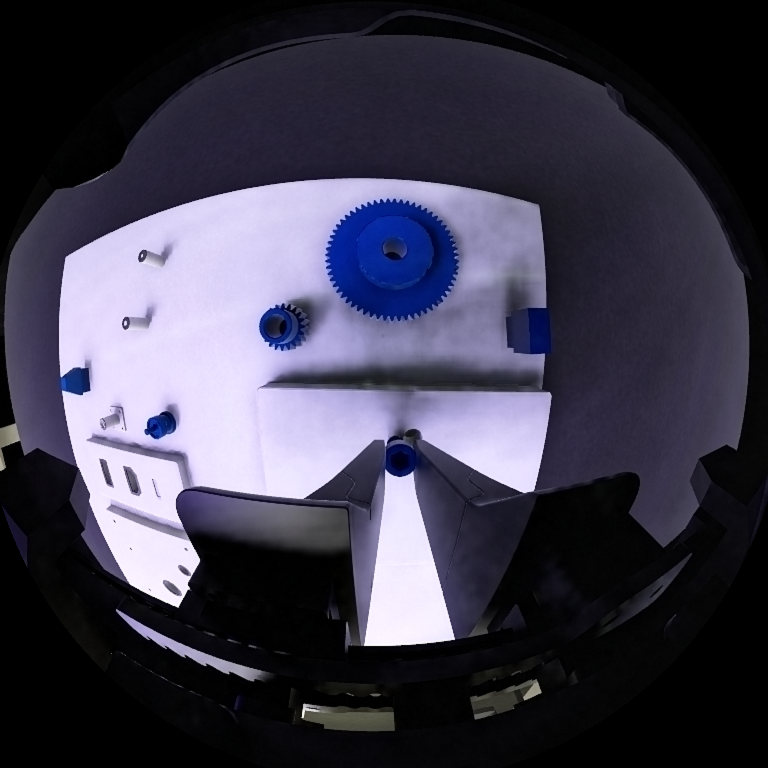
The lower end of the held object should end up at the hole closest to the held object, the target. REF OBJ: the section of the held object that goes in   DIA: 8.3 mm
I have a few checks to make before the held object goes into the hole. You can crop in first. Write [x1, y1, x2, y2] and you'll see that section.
[360, 410, 460, 510]
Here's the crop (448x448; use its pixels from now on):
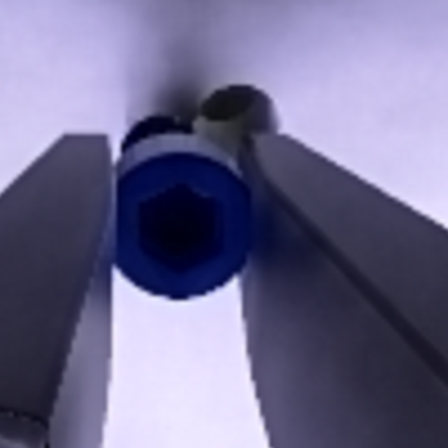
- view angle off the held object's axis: 13 degrees
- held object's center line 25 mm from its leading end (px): (176, 216)
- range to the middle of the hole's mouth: 13.1 cm
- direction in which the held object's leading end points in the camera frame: [-0.01, 0.00, 1.00]
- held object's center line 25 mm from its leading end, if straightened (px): (183, 258)
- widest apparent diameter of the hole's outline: 86 px
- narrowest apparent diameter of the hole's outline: 78 px
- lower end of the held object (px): (159, 152)
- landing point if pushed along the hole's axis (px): (158, 147)
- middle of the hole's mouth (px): (238, 125)
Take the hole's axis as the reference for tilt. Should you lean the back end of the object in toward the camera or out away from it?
away
